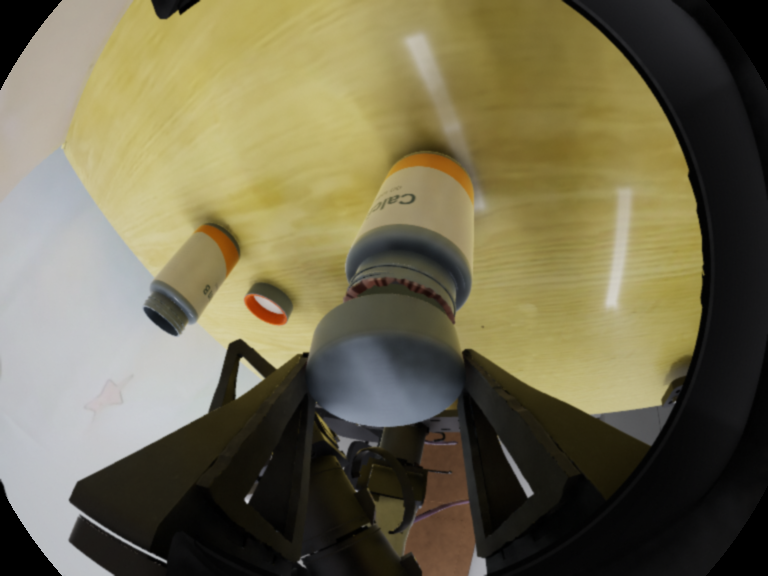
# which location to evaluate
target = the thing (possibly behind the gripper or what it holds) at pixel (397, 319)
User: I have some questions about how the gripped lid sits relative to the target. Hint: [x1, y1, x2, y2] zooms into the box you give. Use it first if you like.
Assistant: [240, 210, 500, 470]
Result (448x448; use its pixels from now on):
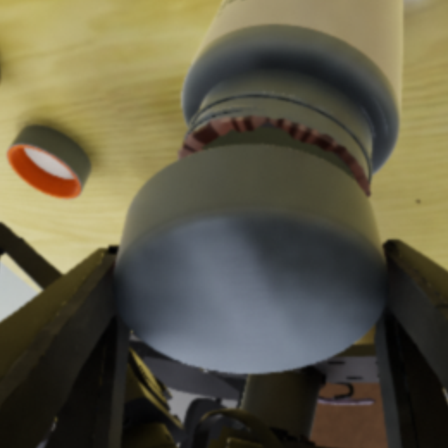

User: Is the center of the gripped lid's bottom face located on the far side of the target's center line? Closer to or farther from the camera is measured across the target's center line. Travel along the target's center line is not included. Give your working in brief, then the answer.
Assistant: Leading end at (250, 245), target at (271, 188)
Gap along the axis ≈ 11.3 mm
Pushed straight on, it lands at (262, 200)
Its miss has a component of 13.4 px away from the camera
Scale that way ≈ 2.7 px/mm
Offset = 13.4 / 2.7 = 5.0 mm
So: yes

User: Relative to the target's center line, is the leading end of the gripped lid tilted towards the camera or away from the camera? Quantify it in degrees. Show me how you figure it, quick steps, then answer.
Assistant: If it were straight, the gripped lid would be seen about 62° from end-on
It's seen about 47° from end-on
Its tail end leans 62 - 47 = 15° towards the camera, so its leading end points away from the camera
So: away, 15°

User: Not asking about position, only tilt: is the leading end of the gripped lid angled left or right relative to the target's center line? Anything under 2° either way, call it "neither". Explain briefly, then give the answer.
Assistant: Leading end at (250, 245)
10 mm back along its center line: (250, 284)
If it were straight, that would be at (238, 289)
The difference has a component of 10.7 px right
At about 5.32 px/mm, that's 10.7 / 5.32 = 2.0 mm
Its tail end leans asin(2.0 / 10) = 12° that way, so its leading end points left
So: left

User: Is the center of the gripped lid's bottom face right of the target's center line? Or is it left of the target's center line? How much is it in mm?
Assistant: left, 1.1 mm

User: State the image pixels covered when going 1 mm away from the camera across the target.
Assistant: 2.8

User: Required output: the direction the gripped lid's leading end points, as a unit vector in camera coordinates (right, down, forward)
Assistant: [0.00, -0.58, 0.82]
